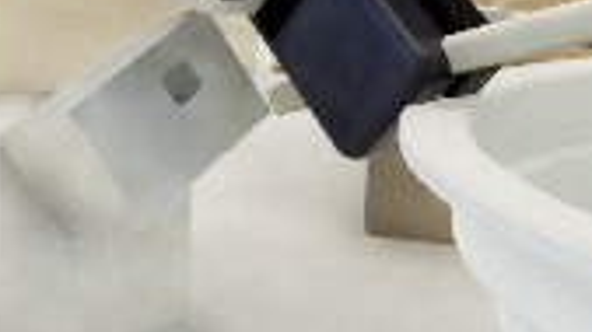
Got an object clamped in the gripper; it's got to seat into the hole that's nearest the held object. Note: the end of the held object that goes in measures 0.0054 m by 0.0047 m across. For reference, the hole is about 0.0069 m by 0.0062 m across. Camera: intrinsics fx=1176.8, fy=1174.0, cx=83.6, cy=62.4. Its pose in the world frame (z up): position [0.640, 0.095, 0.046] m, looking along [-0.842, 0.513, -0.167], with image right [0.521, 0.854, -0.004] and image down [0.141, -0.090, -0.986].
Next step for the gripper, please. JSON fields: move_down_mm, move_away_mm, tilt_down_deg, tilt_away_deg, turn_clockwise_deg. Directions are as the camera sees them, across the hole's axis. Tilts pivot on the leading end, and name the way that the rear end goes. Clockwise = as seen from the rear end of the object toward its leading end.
{"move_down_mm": -7.3, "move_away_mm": -3.9, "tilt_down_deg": -1, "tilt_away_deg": 0, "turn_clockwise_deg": -12}
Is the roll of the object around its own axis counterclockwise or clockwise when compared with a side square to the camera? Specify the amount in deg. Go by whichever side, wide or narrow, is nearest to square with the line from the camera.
Unclear from this view: somewhere between 13° clockwise and 19° counterclockwise. A closer look or another angle would help.
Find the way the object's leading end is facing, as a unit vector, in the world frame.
[-0.95, 0.00, -0.33]
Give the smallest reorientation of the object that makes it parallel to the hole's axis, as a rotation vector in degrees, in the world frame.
[0, -1, 0]
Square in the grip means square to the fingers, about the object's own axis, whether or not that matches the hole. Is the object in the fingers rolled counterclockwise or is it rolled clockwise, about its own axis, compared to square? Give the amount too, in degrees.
Unclear from this view: probably between 13° clockwise and 19° counterclockwise. I'd look again from closer, or from another side.
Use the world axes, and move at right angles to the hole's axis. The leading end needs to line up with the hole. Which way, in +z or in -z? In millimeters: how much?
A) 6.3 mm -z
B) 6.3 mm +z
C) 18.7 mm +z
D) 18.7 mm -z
B
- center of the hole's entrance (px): [182, 82]
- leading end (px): [280, 98]
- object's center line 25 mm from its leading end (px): [394, 69]
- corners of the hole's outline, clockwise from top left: [159, 77], [185, 56], [204, 86], [178, 108]
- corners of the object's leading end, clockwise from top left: [262, 90], [286, 79], [297, 106], [274, 118]
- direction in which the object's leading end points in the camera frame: [-0.49, 0.19, 0.85]
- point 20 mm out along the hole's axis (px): [254, 57]
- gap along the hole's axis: 18.4 mm
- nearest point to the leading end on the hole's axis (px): [247, 60]
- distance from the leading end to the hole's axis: 8.2 mm
